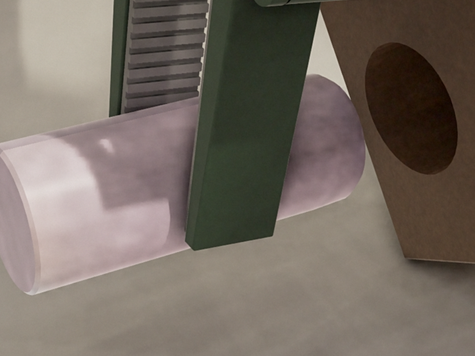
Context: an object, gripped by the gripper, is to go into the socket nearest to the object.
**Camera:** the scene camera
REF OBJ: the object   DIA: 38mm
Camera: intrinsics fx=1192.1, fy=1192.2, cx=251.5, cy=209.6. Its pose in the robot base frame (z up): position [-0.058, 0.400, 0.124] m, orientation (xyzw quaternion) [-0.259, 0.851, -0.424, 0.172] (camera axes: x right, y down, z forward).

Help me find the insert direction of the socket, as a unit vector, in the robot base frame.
[-0.33, -0.94, 0.00]

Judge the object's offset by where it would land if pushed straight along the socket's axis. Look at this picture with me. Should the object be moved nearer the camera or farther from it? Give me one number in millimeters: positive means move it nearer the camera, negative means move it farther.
+12 mm

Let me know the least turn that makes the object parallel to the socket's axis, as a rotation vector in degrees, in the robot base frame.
[-6, 2, 5]

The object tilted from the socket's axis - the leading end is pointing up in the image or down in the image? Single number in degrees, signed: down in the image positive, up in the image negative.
+8

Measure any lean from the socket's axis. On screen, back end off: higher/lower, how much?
Higher, 8°

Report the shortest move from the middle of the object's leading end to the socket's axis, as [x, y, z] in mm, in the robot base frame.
[-10.5, 3.6, 5.9]

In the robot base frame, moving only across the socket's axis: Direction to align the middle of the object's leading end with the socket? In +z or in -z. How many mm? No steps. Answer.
6 mm +z
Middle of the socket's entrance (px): (409, 109)
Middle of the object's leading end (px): (332, 135)
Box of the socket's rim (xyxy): [364, 42, 457, 174]
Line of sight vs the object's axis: 59°
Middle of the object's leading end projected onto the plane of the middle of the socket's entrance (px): (383, 112)
